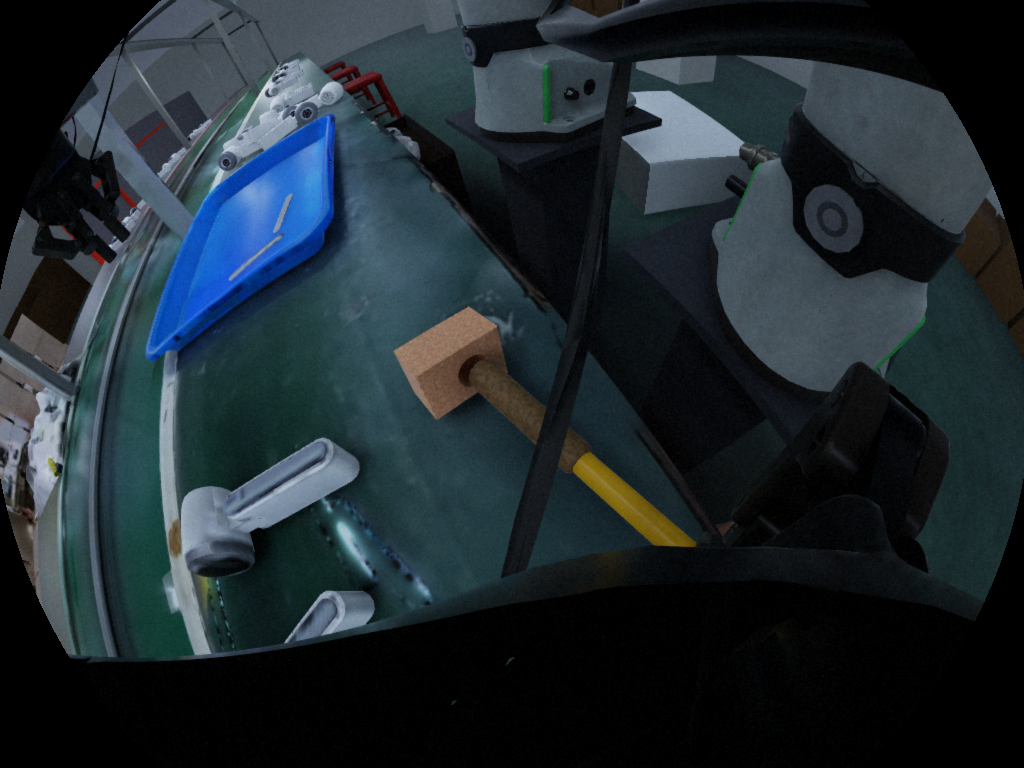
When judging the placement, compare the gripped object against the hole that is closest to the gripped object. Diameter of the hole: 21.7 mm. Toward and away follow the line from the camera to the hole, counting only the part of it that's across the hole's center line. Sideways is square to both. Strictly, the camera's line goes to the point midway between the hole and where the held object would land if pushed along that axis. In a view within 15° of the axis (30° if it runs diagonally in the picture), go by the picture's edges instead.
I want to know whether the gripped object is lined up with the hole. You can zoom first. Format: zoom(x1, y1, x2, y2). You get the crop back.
zoom(430, 330, 550, 450)
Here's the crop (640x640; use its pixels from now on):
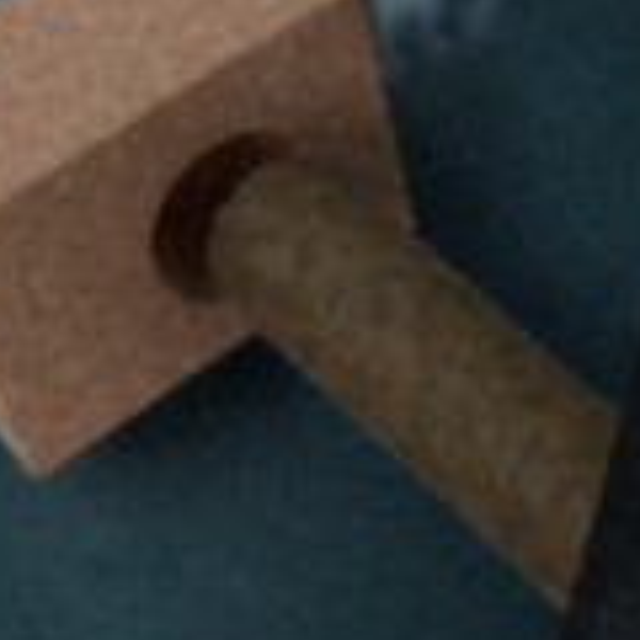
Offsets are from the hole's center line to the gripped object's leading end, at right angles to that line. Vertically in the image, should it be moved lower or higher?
Lower
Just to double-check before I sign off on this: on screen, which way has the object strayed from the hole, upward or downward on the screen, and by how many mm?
Upward, 2.1 mm
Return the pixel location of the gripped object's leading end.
(265, 219)
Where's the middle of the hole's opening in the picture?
(235, 218)
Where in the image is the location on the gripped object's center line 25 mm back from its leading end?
(403, 341)
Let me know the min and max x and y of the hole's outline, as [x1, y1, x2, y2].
[150, 130, 316, 302]
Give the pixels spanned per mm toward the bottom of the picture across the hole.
9.1
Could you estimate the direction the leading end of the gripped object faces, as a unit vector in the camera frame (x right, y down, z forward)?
[-0.62, -0.52, 0.59]
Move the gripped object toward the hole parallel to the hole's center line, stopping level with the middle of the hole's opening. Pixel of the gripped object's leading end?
(250, 206)
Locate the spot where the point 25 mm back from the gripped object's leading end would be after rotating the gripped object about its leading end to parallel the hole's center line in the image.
(402, 339)
